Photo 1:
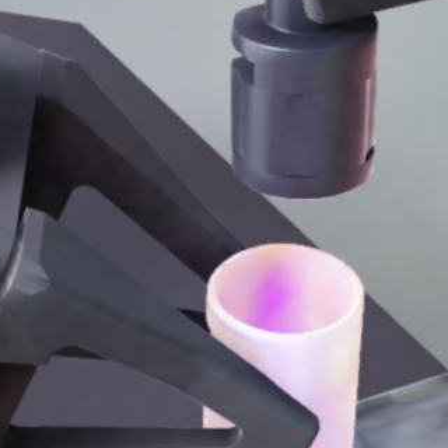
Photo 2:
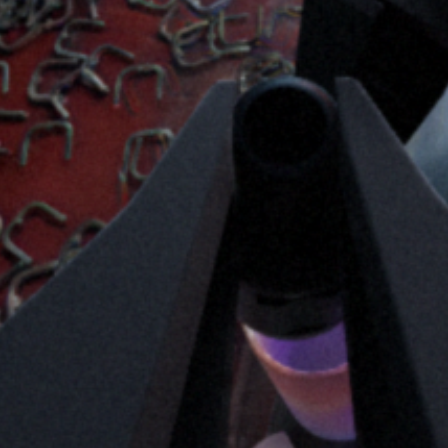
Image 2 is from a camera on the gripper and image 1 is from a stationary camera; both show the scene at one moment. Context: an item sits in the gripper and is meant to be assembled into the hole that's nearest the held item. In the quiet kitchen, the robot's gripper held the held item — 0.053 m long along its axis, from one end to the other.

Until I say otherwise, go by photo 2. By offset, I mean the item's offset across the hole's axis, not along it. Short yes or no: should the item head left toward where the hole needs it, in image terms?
No
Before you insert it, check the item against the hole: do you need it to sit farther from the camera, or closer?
Farther
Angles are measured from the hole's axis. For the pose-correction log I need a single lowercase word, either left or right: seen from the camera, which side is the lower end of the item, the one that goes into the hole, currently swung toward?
left
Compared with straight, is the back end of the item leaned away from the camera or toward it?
Toward the camera
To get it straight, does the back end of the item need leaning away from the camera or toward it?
Away from the camera
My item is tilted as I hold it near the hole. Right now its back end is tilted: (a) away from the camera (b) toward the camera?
b
